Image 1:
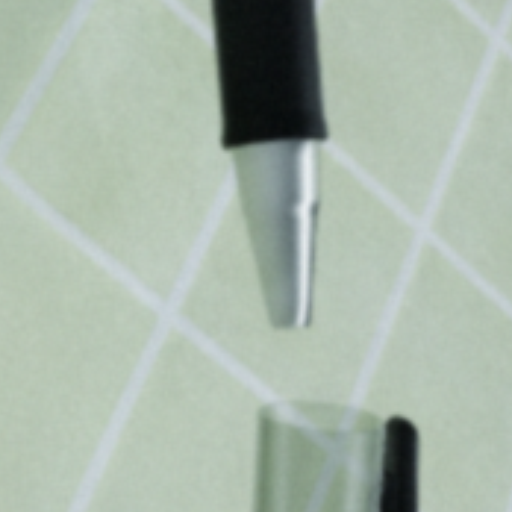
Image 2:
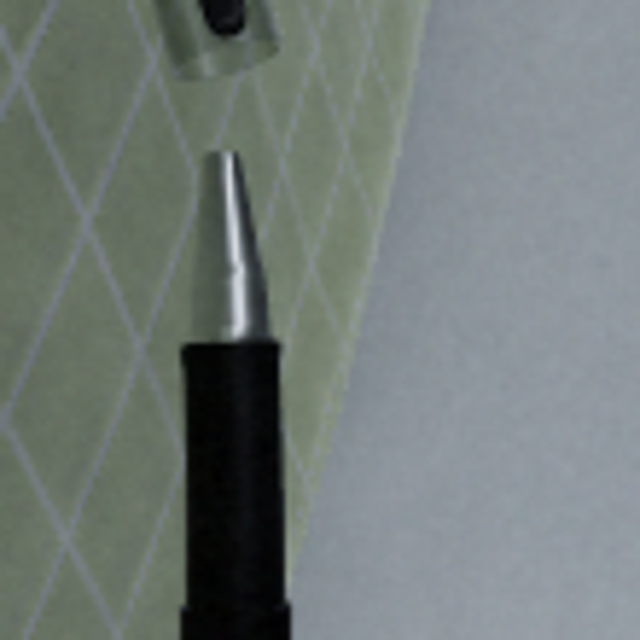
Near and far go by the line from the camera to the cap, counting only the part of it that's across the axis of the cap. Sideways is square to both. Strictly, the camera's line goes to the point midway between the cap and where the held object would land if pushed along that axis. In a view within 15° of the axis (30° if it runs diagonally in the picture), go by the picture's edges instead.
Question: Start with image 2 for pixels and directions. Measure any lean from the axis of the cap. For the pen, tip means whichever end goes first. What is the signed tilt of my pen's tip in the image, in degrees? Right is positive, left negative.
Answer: 10.9°
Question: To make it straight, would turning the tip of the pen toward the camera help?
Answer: No
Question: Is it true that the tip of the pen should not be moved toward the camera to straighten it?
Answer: Yes
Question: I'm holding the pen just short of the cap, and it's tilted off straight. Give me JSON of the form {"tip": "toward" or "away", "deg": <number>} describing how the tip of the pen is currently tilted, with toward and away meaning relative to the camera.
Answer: {"tip": "toward", "deg": 2.9}
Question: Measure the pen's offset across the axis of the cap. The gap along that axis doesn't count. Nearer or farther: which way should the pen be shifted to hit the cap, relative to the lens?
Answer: Nearer
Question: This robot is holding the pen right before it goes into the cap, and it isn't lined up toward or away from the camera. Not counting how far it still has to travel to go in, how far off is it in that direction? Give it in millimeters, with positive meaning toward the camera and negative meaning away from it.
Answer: -2 mm
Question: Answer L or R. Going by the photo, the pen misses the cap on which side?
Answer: L
